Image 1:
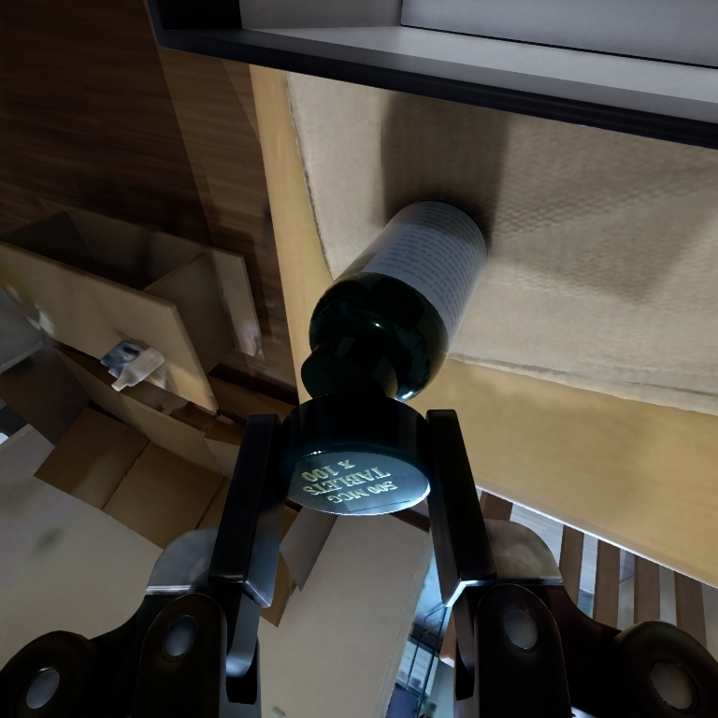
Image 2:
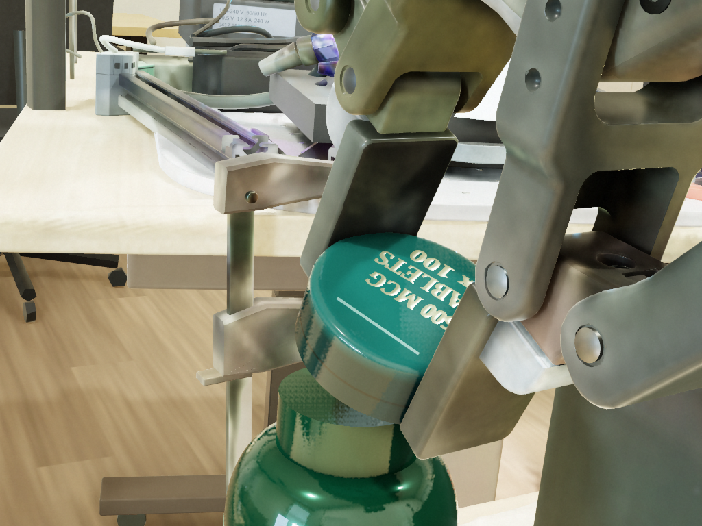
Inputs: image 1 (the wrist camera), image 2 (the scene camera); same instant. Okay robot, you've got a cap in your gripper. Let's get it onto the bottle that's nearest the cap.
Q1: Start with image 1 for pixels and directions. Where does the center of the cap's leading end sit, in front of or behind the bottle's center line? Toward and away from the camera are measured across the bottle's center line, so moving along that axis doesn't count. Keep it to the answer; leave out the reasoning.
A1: in front
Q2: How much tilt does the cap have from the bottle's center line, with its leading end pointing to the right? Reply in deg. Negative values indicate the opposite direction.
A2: -23
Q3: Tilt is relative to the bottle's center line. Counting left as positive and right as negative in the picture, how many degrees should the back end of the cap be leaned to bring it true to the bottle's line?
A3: 23°
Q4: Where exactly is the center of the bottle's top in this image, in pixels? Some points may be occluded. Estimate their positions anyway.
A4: (342, 392)
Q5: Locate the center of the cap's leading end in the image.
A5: (355, 436)
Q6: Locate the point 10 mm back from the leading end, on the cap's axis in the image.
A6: (354, 471)
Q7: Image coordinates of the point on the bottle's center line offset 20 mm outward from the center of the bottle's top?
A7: (309, 443)
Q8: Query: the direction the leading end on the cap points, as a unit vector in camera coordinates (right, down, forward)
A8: [0.02, -0.72, 0.69]
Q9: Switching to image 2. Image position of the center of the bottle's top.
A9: (351, 392)
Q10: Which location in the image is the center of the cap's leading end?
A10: (394, 348)
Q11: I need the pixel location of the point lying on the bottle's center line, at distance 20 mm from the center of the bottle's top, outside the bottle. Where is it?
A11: (359, 302)
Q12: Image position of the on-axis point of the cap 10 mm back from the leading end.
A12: (408, 311)
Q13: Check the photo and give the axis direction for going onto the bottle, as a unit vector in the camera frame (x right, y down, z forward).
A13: [-0.08, 0.95, 0.29]
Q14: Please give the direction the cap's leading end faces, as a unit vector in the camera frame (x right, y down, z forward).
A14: [-0.24, 0.75, 0.61]
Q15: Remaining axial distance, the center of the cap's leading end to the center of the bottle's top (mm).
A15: 14.1 mm
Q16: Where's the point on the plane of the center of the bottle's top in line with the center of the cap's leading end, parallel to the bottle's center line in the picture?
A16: (388, 414)
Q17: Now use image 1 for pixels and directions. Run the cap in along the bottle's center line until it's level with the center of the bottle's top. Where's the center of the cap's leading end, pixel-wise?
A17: (376, 399)
